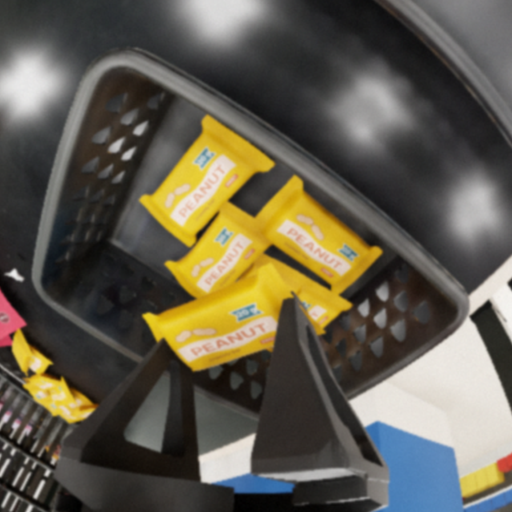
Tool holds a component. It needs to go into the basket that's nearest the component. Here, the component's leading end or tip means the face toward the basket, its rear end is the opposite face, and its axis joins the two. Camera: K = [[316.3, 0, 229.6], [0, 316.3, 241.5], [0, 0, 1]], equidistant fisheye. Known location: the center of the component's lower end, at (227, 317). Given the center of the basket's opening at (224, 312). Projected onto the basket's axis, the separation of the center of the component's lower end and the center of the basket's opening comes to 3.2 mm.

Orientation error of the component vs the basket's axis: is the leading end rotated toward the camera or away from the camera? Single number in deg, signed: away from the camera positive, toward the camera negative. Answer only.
0.6

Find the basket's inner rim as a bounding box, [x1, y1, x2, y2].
[37, 56, 465, 427]

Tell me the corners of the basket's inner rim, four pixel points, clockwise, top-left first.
(106, 56), (465, 314), (284, 427), (37, 291)

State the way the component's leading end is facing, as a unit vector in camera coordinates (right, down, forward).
[0.16, -0.51, 0.84]

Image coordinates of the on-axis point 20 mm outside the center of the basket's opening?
(215, 345)

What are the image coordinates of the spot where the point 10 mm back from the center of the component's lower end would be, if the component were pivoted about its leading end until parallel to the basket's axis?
(223, 334)

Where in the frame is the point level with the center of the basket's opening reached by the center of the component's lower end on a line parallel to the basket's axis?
(229, 313)
